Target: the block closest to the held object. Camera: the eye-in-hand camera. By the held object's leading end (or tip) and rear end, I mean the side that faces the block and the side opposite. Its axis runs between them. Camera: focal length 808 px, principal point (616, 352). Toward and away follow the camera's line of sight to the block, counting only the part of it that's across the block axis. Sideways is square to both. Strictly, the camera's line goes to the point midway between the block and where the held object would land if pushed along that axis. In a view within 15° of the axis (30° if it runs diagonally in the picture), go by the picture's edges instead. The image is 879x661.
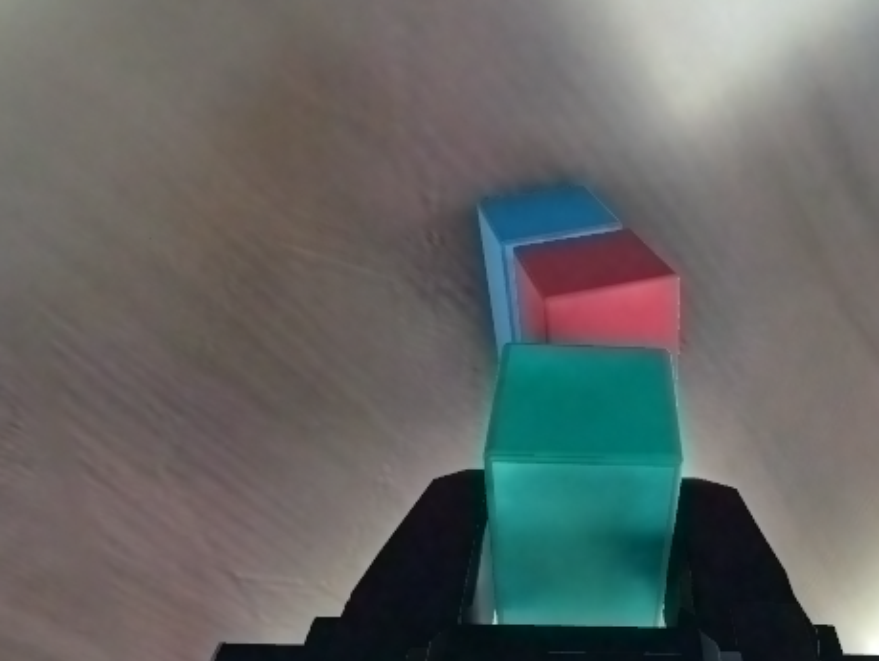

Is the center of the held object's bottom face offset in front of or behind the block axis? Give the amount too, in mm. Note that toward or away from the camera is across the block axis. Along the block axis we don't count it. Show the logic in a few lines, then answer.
Leading end at (583, 461), block at (618, 411)
Gap along the axis ≈ 14.6 mm
Pushed straight on, it lands at (562, 421)
Its miss has a component of 19.4 px toward the viewer
Scale that way ≈ 3.7 px/mm
Offset = 19.4 / 3.7 = 5.2 mm
=> In front, 5.2 mm
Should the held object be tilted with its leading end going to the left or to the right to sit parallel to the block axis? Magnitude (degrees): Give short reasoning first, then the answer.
Leading end at (583, 461)
20 mm back along its center line: (581, 544)
If it were straight, that would be at (617, 527)
The difference has a component of 40.7 px to the left
At about 5.72 px/mm, that's 40.7 / 5.72 = 7.1 mm
Its rear end leans asin(7.1 / 20) = 21° that way, so its leading end points to the right
=> Left, 21 degrees
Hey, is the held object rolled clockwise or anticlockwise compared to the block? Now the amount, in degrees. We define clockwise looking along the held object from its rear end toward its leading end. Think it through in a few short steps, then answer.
Across its leading end, its midline runs from (508, 459) to (658, 463)
Matched to the block, that would run from (508, 461) to (658, 461)
So it's rolled about 2° clockwise
=> Clockwise, 2 degrees
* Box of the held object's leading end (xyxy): [501, 338, 671, 557]
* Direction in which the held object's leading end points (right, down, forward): [-0.01, -0.63, 0.78]
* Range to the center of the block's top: 17.4 cm
